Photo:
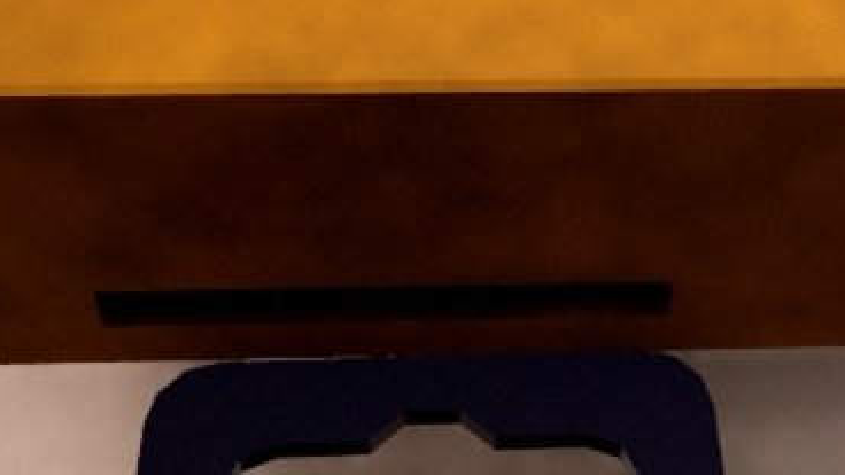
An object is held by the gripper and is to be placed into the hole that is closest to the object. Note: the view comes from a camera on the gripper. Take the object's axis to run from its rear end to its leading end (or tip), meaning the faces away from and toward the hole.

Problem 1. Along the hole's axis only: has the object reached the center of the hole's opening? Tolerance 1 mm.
no
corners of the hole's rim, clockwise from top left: (93, 292), (674, 281), (668, 316), (102, 327)
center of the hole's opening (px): (388, 304)
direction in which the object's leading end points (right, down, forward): [-0.06, -0.69, 0.72]
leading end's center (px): (432, 362)
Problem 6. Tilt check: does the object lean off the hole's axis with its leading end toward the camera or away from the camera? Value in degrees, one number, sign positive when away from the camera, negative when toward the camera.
1
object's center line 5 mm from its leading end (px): (432, 421)
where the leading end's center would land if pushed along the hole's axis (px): (432, 300)
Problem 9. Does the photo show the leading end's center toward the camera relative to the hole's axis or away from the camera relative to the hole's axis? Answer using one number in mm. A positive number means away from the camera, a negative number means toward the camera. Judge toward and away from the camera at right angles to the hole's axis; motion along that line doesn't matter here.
-0.4
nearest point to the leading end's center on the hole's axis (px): (387, 365)
